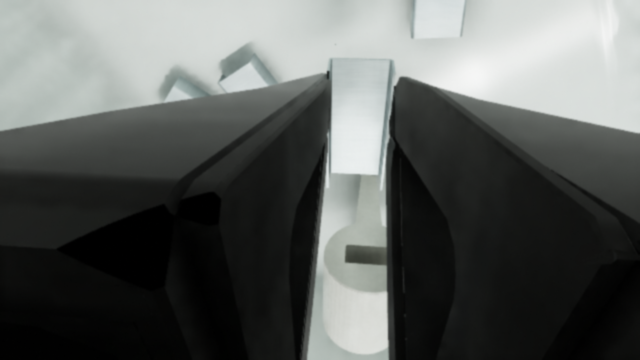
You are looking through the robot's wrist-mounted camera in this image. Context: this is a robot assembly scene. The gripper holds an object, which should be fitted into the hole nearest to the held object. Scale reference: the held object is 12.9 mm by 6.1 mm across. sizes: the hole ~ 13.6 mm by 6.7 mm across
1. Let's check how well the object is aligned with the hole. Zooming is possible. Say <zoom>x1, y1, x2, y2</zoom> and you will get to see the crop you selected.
<zoom>230, 50, 530, 350</zoom>
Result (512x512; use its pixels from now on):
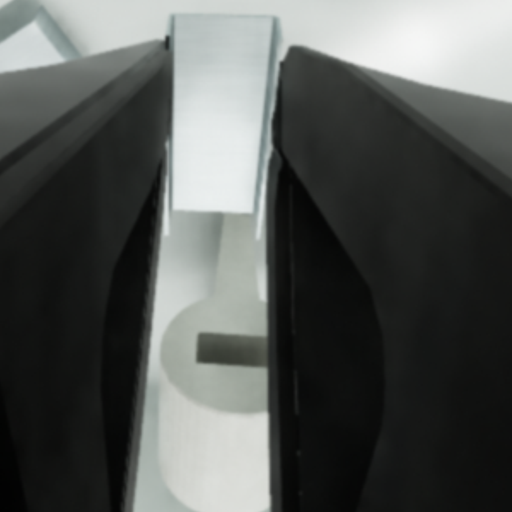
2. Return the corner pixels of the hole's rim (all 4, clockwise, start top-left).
(197,331), (277,337), (279,368), (195,362)
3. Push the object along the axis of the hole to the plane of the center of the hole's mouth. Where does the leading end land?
(202,356)
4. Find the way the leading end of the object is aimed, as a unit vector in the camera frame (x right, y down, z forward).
[0.01, 0.77, 0.64]
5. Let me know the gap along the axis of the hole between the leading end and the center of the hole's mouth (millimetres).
28.9
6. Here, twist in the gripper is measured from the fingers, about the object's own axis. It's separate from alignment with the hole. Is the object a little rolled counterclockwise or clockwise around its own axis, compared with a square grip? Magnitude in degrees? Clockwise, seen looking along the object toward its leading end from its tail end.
0°
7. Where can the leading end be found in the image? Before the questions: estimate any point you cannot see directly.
(212,223)
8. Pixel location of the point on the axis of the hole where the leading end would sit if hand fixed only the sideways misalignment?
(253,216)
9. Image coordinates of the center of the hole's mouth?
(237,349)
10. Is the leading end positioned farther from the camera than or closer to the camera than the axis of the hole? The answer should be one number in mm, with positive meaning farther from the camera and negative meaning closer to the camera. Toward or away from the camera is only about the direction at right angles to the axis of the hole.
-2.3
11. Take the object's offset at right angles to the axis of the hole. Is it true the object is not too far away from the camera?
Yes
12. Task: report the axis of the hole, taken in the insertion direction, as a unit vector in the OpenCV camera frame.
[-0.01, 0.77, 0.64]
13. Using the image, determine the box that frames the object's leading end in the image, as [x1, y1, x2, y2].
[164, 207, 259, 239]
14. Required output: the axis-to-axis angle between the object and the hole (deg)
1
